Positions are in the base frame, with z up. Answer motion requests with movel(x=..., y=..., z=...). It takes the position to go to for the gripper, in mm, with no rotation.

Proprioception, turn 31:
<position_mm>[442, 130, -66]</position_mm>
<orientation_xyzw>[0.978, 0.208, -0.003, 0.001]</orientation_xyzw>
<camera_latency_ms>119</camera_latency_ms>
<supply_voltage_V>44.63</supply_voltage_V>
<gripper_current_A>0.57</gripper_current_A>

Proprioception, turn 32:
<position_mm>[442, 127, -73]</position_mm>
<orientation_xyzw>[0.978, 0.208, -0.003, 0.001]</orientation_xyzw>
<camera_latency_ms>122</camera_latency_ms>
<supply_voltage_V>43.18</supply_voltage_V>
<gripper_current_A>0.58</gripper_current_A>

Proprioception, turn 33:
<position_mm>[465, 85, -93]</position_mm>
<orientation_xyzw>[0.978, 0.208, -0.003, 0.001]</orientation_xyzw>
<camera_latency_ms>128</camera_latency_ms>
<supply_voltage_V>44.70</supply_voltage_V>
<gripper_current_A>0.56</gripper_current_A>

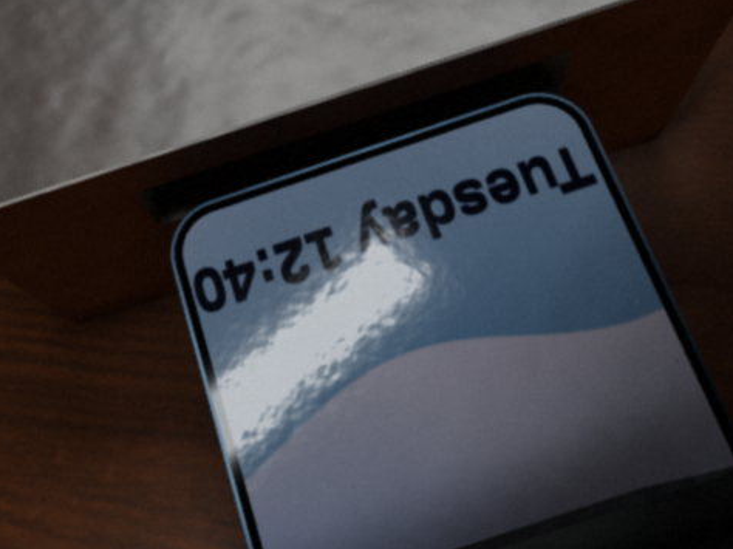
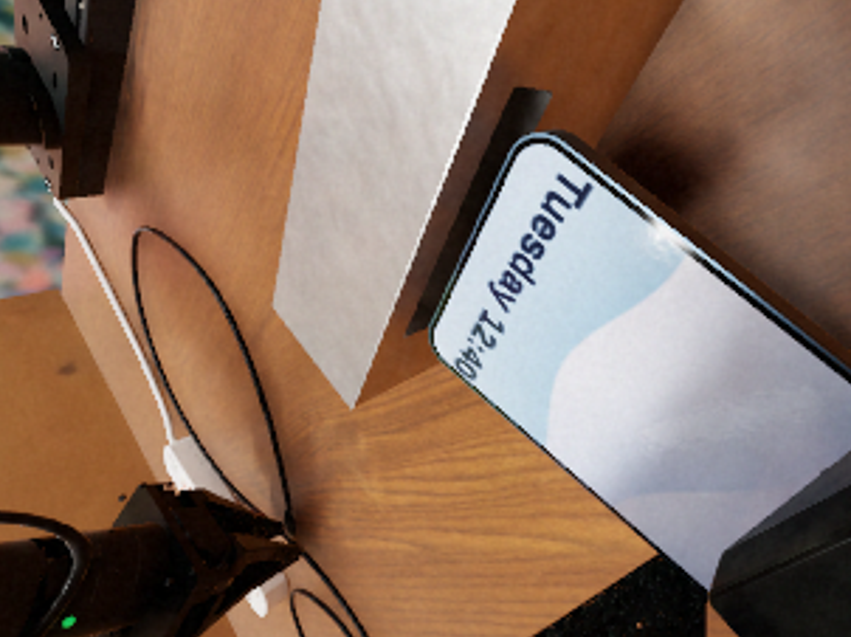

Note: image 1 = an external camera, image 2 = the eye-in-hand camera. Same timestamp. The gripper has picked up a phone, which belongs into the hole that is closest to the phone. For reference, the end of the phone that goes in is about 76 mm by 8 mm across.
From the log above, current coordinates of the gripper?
[465, 85, -93]
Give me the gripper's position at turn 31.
[442, 130, -66]
